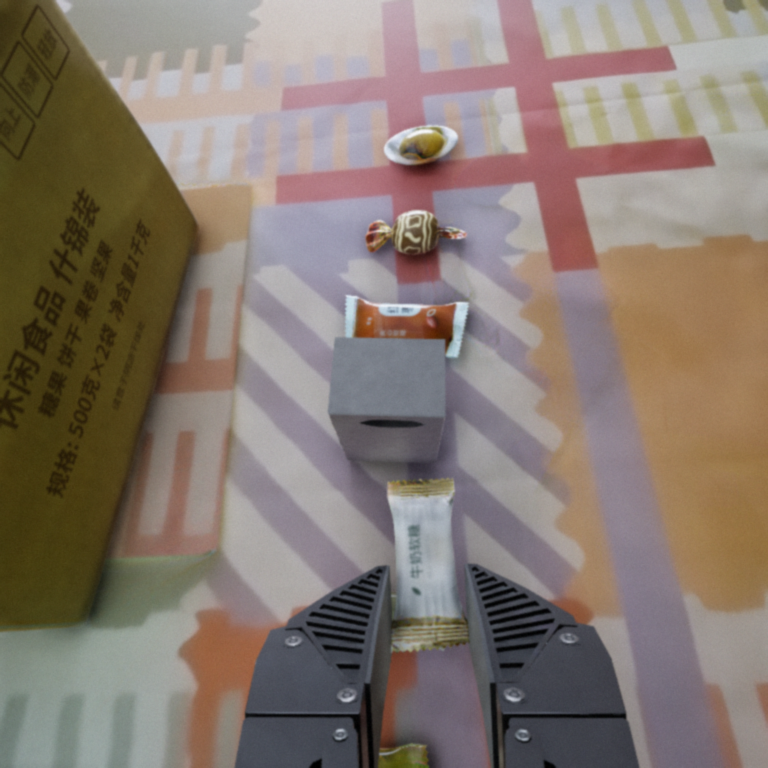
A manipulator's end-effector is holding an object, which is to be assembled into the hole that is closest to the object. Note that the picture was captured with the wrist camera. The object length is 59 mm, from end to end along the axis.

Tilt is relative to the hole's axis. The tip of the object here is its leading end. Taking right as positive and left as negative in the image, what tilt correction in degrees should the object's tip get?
5°
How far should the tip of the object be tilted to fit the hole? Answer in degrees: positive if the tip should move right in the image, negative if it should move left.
+5°
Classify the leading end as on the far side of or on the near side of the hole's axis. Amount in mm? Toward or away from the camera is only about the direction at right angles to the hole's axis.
7.4 mm to the far side
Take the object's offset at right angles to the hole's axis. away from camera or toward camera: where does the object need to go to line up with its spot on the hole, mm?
toward camera, 7.4 mm
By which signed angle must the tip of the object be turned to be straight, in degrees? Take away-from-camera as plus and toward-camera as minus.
-4°
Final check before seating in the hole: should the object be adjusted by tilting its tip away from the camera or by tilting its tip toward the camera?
It should be adjusted by tilting its tip 4° toward the camera.
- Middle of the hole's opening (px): (392, 423)
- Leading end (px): (420, 479)
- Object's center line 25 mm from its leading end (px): (424, 546)
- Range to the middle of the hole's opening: 19.5 cm
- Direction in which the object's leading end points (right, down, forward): [-0.03, -0.88, 0.47]
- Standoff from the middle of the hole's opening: 19.3 mm
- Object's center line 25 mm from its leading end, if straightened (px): (419, 547)
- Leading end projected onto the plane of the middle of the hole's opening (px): (421, 430)
